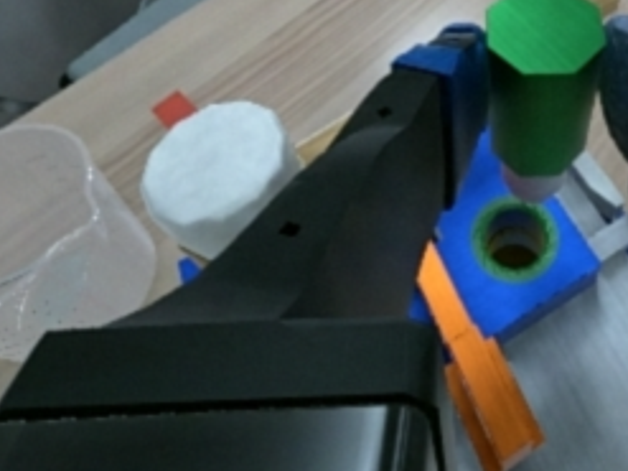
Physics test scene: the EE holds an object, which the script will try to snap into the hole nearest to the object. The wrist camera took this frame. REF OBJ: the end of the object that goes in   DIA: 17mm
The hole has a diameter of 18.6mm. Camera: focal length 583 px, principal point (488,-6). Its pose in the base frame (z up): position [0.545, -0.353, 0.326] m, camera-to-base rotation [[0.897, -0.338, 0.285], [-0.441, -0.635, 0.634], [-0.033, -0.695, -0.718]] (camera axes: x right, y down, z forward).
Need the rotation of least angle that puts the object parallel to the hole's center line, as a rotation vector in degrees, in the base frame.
[-1, 0, 0]

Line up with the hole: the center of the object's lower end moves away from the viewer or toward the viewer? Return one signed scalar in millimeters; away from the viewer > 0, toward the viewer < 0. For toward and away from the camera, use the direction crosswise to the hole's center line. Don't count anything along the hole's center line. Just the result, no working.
-2.6

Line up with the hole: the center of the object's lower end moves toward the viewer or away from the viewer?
Toward

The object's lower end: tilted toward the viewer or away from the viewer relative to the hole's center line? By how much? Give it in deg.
1.0 degrees away

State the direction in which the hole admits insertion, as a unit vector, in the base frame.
[0.00, 0.00, -1.00]

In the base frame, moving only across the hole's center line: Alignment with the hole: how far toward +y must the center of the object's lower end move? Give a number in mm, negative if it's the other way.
0.1

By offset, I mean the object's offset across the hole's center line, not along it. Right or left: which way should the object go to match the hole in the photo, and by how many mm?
Left, 4.8 mm

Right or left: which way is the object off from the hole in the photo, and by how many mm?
Right, 4.8 mm

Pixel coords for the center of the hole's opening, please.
(514,236)

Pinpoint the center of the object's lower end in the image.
(532,178)

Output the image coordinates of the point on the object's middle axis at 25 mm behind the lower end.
(536,130)

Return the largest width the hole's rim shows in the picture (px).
66

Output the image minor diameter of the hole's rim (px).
63

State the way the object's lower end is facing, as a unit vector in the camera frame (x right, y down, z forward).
[0.02, 0.68, 0.73]

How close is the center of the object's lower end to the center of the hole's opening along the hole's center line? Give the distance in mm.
33.1 mm

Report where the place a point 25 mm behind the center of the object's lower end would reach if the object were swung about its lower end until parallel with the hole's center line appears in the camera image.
(535,128)

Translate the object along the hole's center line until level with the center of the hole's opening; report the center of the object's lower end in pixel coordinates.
(530,228)
